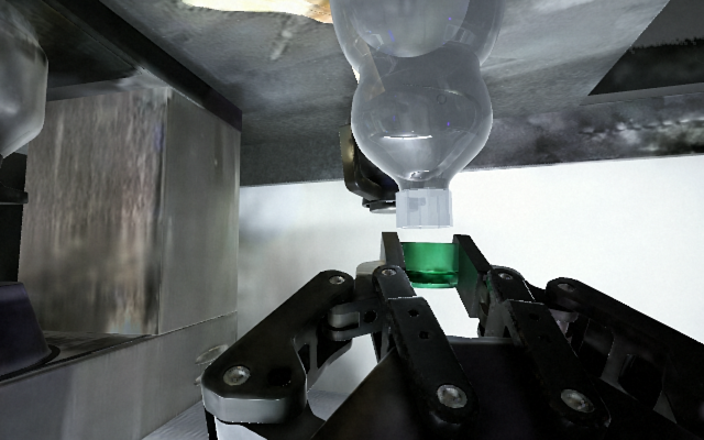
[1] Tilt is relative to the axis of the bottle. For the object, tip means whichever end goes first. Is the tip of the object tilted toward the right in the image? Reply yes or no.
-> yes

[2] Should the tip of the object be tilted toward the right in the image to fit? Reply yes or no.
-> no
